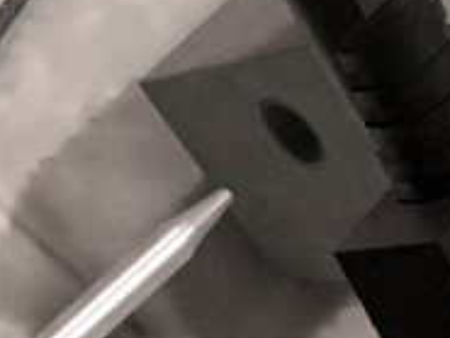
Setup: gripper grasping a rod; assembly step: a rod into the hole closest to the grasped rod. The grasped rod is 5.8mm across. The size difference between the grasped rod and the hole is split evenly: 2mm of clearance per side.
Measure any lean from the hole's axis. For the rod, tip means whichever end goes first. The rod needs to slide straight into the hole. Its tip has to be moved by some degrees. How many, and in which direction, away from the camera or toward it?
7 degrees, toward the camera.
